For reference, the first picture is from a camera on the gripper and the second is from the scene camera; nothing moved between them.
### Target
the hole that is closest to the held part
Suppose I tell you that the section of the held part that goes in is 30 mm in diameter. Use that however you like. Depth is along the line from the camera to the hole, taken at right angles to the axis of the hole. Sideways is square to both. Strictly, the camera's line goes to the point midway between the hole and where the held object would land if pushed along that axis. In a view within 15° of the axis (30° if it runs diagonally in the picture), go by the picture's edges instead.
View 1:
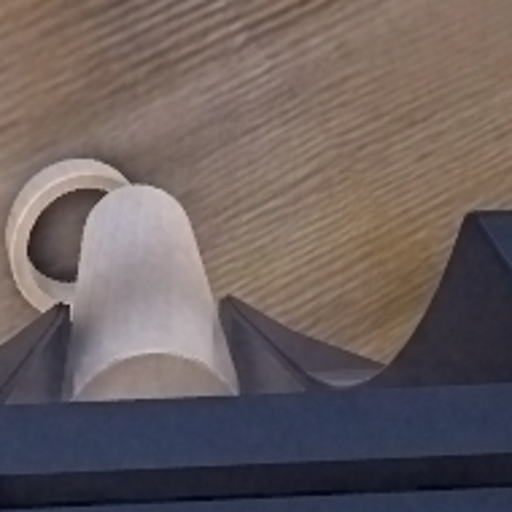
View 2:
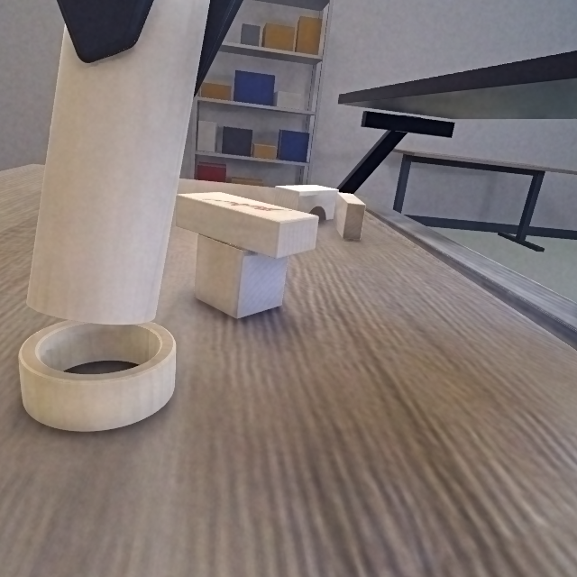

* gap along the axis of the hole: 16.5 mm
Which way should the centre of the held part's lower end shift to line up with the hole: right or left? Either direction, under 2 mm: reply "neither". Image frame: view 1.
left
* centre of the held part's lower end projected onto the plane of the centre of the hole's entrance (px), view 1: [123, 220]
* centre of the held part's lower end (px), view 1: [137, 241]
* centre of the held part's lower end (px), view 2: [94, 308]
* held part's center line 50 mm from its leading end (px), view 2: [125, 107]
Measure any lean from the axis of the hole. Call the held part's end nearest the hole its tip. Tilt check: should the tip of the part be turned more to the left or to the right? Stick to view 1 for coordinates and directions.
left
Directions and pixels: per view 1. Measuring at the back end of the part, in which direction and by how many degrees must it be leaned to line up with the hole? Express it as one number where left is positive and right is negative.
-11°
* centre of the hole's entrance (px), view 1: [84, 246]
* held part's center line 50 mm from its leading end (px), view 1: [144, 327]
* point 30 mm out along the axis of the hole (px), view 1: [106, 291]
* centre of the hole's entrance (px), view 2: [102, 343]
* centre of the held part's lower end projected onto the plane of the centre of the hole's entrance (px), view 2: [96, 366]
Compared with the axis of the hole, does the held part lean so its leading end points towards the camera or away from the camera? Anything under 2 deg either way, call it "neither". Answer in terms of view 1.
away
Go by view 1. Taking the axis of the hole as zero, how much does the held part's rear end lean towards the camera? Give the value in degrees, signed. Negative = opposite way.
9
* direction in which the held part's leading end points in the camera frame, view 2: [-0.20, 0.97, 0.11]
